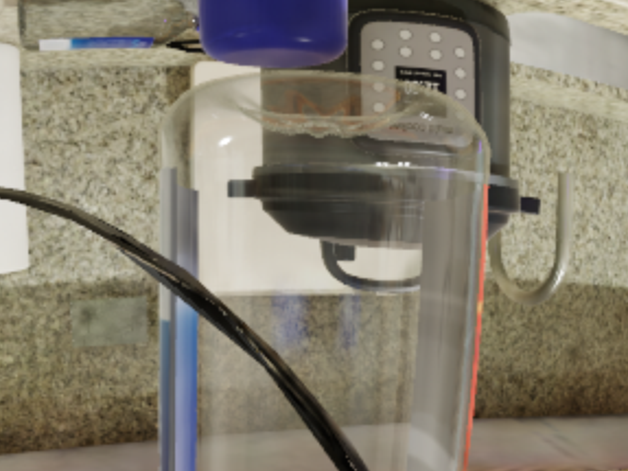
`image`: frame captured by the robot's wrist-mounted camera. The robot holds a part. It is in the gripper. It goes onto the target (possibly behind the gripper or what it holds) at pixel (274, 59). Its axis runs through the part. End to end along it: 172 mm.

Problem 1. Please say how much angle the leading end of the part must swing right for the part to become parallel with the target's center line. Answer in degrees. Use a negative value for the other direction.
-1
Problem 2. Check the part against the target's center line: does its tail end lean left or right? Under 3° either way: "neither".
neither
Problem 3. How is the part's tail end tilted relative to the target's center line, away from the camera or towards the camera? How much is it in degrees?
Towards, 4°
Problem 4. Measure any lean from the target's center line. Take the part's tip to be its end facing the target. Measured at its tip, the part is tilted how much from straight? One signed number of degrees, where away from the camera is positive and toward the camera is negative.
+4°
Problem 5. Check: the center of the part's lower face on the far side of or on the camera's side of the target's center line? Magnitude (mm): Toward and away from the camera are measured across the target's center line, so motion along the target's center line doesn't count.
Unclear from this view: probably between 14.0 mm to the camera's side and 3.0 mm to the camera's side. A closer look or another angle would help.
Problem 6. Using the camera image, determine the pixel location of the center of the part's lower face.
(320, 97)
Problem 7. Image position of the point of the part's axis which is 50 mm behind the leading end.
(315, 340)
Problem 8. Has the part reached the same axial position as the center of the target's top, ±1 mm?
No
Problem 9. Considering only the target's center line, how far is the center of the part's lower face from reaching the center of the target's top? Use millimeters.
9.3 mm
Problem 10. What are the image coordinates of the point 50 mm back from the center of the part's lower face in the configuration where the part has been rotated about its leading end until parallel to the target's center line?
(319, 337)
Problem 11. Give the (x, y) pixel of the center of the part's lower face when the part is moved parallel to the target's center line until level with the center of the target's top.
(319, 53)
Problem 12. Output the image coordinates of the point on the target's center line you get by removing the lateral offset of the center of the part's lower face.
(275, 101)
